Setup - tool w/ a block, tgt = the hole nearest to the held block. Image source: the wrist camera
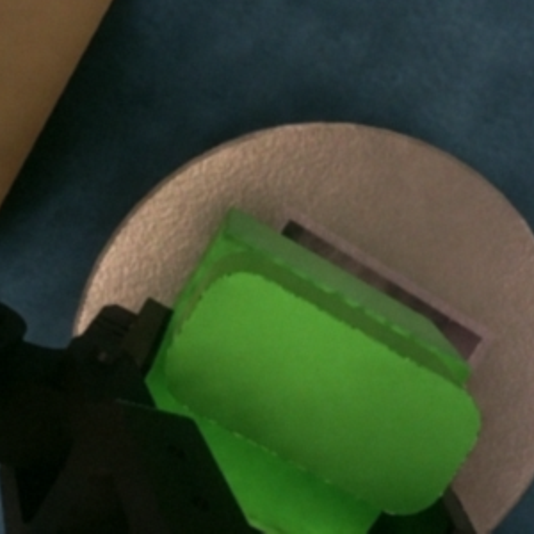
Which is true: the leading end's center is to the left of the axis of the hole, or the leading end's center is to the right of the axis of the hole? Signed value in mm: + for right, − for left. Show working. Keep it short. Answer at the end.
Leading end at [273, 362], hole at [325, 375]
Gap along the axis ≈ 3.4 mm
Pushed straight in, it lands at [273, 358]
Its miss has a component of 48.9 px left
Scale that way ≈ 3.64 px/mm
Offset = 48.9 / 3.64 = 13.4 mm
Final answer: -13.4

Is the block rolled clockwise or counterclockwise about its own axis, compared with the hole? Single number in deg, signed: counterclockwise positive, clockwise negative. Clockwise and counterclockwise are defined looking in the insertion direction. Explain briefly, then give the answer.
Across its leading end, its midline runs from [171, 307] to [371, 415]
Matched to the hole, that would run from [172, 304] to [369, 418]
So it's rolled about 2° counterclockwise
Final answer: 2

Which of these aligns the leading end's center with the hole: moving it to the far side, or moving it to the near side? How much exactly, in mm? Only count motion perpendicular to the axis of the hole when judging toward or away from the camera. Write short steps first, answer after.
Leading end at [273, 362], hole at [325, 375]
Gap along the axis ≈ 3.4 mm
Pushed straight in, it lands at [273, 358]
Its miss has a component of 26.0 px to the near side
Scale that way ≈ 3.47 px/mm
Offset = 26.0 / 3.47 = 7.5 mm
Final answer: 7.5 mm to the far side

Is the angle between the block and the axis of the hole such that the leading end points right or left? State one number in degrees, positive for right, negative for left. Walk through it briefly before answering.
Leading end at [273, 362]
50 mm back along its center line: [282, 455]
If it were straight, that would be at [279, 454]
The difference has a component of 2.6 px right
At about 5.13 px/mm, that's 2.6 / 5.13 = 0.5 mm
Its rear end leans asin(0.5 / 50) = 1° that way, so its leading end points left
Final answer: -1

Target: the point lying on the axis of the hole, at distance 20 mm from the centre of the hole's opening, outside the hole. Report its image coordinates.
[333, 406]
